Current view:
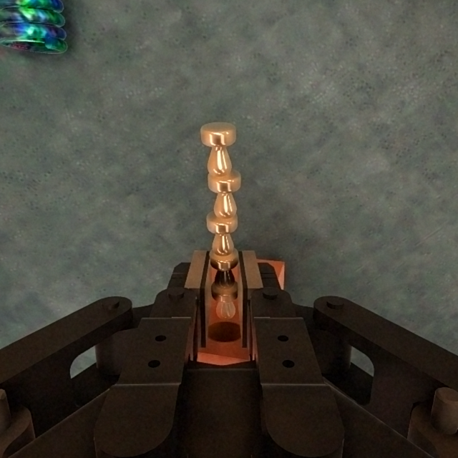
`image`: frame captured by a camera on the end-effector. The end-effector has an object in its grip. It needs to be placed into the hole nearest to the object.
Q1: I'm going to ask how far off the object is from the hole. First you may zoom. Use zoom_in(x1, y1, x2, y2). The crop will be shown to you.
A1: zoom_in(150, 220, 290, 360)
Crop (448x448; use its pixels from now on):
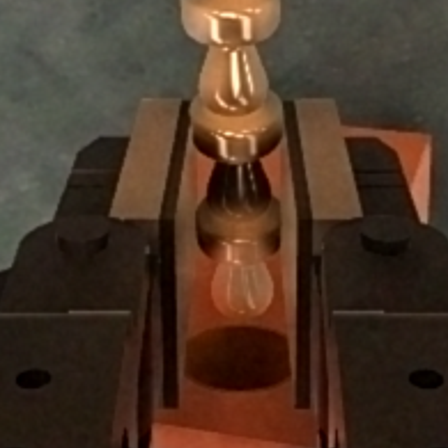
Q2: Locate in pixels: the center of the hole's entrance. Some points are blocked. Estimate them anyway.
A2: (240, 357)
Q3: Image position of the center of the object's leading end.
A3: (242, 304)
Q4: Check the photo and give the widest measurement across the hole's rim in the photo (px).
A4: 117 px
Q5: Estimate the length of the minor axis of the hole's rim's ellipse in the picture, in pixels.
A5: 64 px
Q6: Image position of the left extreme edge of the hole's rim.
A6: (182, 357)
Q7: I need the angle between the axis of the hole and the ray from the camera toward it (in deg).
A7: 58 degrees
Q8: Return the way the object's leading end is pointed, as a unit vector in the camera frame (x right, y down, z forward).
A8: [0.02, 0.85, 0.52]
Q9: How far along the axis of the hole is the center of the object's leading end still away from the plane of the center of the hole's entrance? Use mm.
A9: 5.9 mm
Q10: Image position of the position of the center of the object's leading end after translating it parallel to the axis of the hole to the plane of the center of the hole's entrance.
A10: (242, 342)
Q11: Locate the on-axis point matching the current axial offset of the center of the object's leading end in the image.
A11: (240, 318)
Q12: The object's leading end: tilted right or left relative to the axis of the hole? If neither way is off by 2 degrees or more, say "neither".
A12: neither
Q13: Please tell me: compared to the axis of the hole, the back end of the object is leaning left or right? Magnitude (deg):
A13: left, 1 degree
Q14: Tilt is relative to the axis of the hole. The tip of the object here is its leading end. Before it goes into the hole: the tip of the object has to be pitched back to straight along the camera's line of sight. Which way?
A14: Toward the lens
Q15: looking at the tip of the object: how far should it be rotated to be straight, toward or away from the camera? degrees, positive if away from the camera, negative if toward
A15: -14°
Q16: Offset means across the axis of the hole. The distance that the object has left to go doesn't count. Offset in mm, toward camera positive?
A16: -3.6 mm
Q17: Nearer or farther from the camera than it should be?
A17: farther
